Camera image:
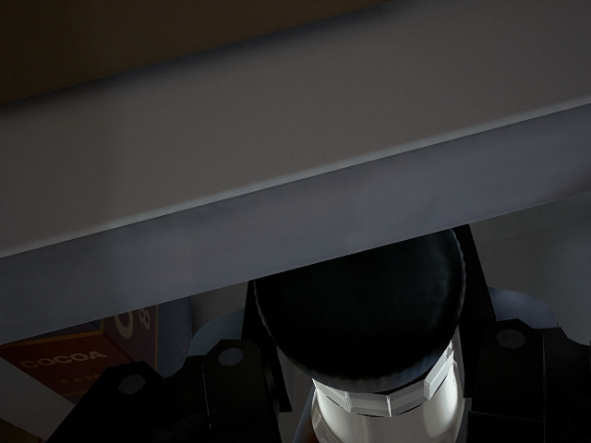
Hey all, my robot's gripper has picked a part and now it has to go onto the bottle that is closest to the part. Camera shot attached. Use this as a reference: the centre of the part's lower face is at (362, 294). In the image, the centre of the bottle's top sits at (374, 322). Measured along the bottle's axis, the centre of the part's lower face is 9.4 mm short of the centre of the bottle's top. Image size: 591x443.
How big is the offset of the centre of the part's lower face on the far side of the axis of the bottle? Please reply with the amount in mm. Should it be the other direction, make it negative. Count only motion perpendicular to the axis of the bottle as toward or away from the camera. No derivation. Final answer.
2.8
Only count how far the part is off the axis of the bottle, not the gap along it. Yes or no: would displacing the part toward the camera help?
Yes
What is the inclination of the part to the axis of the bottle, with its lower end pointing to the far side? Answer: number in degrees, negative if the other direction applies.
7.7
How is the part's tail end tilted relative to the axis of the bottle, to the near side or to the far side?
near side
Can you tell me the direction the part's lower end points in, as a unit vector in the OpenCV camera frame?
[0.15, 0.39, 0.91]
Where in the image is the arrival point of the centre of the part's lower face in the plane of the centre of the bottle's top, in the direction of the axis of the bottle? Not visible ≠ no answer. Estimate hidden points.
(365, 311)
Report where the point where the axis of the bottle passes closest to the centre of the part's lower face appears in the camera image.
(372, 304)
